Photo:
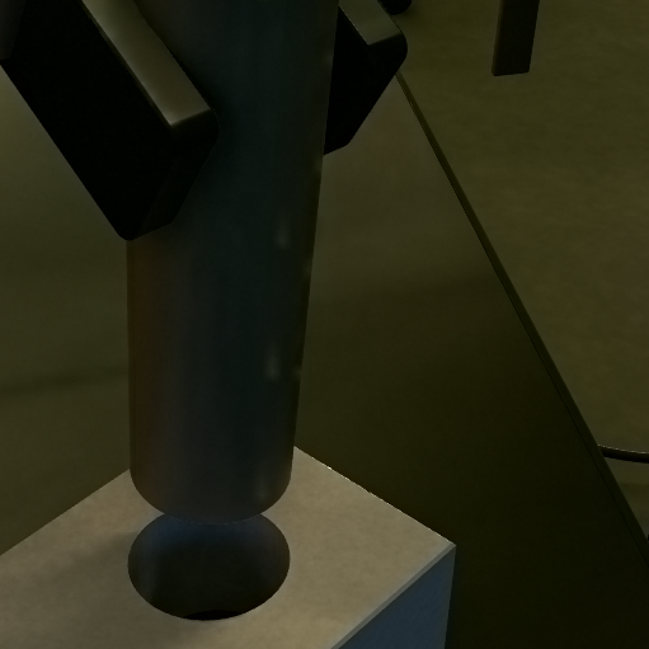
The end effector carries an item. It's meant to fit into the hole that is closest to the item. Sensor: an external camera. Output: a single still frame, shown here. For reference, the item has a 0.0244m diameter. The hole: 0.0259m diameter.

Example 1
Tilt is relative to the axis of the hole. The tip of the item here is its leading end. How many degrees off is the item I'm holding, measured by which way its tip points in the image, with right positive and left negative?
-4.2°
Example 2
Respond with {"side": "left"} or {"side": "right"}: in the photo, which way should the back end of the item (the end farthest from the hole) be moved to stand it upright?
{"side": "left"}
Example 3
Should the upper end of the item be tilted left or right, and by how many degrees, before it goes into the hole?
Left, 4.2 degrees
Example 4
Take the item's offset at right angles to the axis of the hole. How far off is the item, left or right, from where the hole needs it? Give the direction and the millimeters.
1 mm right
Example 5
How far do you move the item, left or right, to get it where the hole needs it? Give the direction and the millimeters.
1 mm left
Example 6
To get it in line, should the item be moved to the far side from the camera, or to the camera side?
To the camera side, 1 mm.
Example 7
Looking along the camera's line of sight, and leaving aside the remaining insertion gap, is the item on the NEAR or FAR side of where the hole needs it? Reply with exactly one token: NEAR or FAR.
FAR
